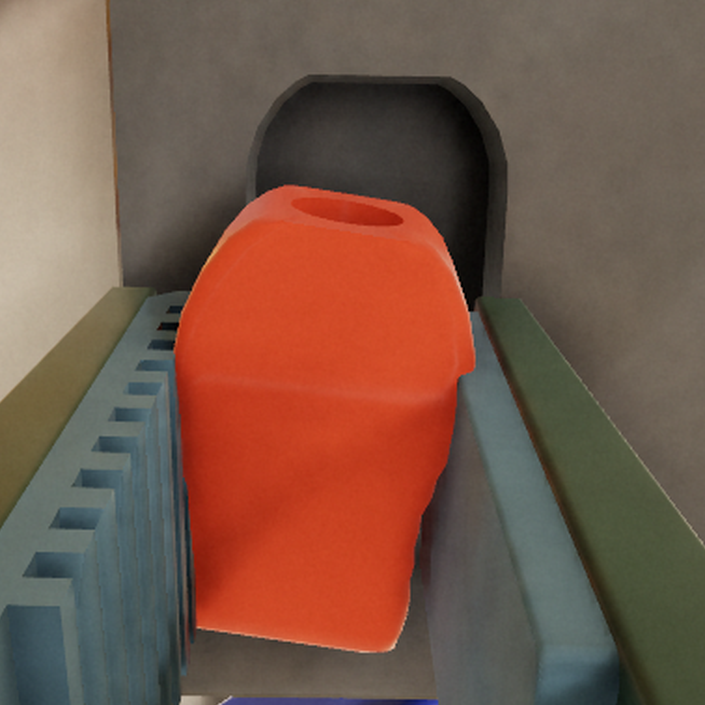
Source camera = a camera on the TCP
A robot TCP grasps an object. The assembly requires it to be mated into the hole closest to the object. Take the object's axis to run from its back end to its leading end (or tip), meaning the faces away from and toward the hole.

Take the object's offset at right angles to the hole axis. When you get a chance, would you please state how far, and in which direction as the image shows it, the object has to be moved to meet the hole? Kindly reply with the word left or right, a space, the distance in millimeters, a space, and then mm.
right 4.9 mm
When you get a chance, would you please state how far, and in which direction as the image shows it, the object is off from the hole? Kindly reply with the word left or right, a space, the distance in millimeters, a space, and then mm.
left 4.9 mm
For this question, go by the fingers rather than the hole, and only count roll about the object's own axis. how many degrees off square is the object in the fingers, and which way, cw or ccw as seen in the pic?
7° cw
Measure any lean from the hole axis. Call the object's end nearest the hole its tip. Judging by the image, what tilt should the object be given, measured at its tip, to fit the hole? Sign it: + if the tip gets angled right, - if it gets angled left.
-2°
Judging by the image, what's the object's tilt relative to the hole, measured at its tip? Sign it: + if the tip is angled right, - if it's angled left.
2°
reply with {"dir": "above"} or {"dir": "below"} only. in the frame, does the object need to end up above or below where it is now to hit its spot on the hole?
{"dir": "above"}
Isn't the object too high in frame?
No
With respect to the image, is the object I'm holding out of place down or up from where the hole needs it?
down
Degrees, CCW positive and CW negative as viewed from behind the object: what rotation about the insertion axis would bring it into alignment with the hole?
8°
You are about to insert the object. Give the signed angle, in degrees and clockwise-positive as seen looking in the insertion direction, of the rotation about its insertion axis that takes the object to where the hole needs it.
-8°
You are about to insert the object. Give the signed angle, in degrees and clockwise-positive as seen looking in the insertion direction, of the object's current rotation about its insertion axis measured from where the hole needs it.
+8°
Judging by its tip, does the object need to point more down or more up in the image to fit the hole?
down
